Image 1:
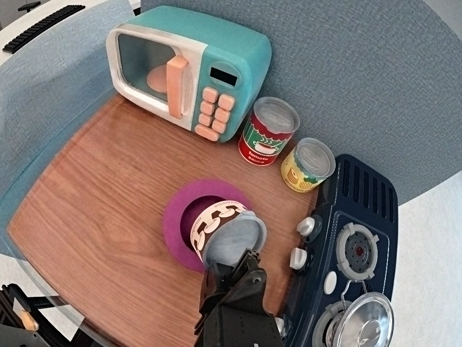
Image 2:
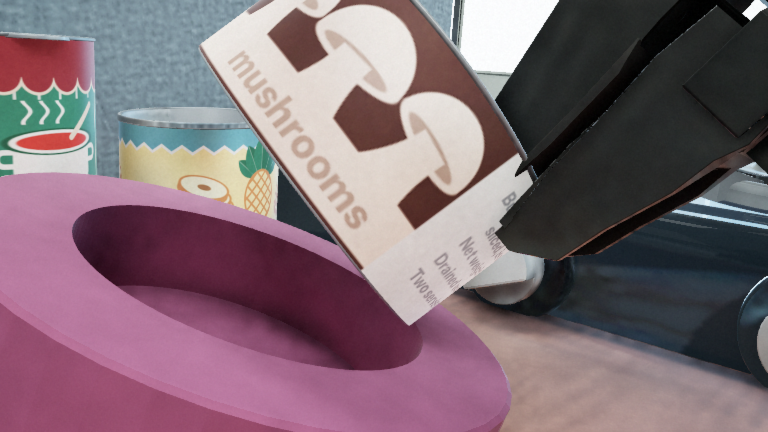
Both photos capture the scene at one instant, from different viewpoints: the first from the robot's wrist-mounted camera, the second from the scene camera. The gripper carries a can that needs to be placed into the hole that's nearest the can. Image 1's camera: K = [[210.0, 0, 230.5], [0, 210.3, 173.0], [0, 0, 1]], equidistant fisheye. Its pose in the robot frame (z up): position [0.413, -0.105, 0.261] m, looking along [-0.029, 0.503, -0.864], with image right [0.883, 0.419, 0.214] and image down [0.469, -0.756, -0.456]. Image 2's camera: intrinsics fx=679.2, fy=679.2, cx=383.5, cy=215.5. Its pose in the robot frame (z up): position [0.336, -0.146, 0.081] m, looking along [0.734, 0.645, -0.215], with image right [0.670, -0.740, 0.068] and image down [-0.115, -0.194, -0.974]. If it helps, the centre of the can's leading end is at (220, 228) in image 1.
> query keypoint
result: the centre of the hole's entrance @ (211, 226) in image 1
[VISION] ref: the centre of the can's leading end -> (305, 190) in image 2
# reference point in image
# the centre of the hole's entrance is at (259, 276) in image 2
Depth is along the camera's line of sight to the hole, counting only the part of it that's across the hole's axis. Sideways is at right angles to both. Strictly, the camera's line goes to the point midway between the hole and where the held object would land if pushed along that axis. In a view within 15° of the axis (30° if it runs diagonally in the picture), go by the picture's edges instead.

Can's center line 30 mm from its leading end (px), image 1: (236, 246)
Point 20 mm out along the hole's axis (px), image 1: (216, 228)
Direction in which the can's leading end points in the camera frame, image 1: [-0.50, -0.34, 0.80]
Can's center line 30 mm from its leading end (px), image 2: (427, 97)
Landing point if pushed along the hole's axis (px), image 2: (272, 273)
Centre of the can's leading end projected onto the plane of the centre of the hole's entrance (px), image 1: (215, 227)

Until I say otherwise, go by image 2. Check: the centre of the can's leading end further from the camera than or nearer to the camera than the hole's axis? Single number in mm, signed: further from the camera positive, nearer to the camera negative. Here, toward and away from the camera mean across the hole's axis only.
4.6

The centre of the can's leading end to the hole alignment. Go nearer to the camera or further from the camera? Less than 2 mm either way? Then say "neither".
Nearer

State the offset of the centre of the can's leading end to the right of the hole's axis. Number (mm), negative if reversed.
2.3

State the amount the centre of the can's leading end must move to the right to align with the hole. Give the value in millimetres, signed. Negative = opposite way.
-2.3

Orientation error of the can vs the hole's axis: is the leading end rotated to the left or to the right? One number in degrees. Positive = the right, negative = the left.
-31

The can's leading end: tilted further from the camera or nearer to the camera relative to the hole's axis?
Nearer

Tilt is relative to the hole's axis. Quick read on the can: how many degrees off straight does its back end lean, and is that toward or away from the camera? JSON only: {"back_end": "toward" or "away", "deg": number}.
{"back_end": "away", "deg": 7}

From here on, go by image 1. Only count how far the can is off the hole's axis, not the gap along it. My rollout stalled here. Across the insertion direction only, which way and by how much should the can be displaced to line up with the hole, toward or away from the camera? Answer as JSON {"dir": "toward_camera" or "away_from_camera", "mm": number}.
{"dir": "toward_camera", "mm": 5.1}

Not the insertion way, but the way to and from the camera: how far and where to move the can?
5.1 mm closer to the camera
